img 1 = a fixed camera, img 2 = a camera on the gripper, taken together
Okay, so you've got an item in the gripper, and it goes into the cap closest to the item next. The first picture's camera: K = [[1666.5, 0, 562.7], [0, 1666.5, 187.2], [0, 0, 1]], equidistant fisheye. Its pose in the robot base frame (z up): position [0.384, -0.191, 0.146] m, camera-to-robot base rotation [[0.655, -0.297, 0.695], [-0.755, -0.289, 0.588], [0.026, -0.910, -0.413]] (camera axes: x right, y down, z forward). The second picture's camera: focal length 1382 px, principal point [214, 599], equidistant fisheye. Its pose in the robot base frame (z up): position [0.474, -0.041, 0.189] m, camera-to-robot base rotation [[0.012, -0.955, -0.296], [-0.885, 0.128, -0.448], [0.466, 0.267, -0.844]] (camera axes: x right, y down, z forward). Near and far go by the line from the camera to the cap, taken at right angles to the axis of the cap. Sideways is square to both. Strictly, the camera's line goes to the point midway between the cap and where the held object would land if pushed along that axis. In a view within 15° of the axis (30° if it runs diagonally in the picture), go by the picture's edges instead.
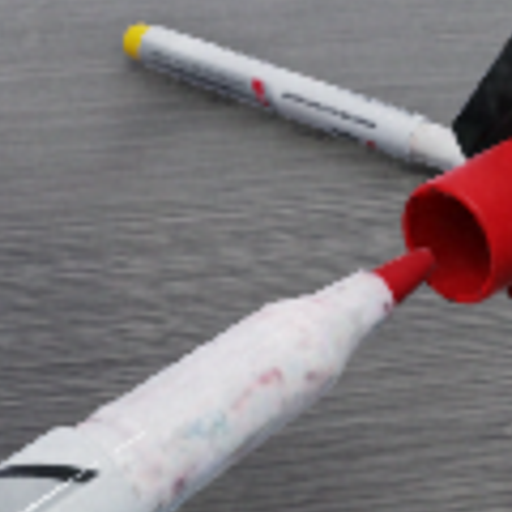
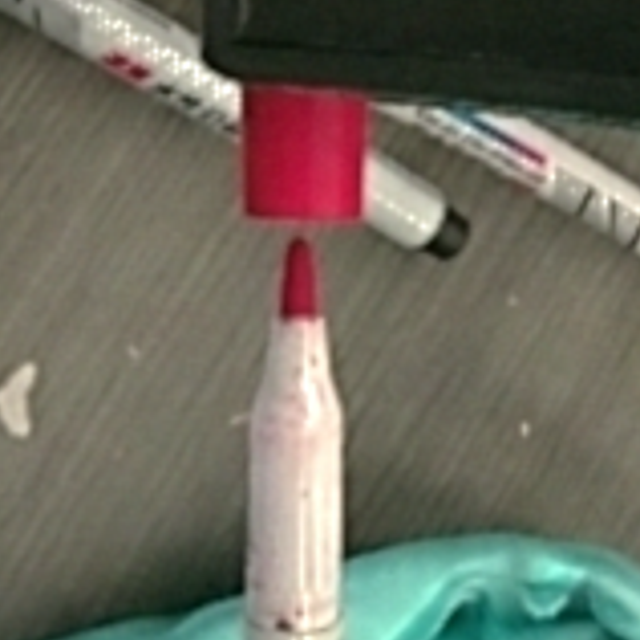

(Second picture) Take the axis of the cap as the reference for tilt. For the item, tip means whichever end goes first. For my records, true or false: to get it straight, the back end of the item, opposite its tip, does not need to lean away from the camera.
True
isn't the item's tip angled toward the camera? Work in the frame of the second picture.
yes
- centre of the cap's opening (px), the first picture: [447, 245]
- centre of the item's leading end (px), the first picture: [431, 255]
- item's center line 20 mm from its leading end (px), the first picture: [258, 375]
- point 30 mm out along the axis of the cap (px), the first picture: [162, 397]
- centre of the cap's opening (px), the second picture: [303, 217]
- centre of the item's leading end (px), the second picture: [299, 236]
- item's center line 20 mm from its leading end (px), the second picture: [296, 452]
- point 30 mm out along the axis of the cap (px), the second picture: [298, 547]
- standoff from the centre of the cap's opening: 2 mm
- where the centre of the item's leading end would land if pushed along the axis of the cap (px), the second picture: [299, 217]
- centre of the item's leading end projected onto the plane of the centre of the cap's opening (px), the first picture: [445, 248]
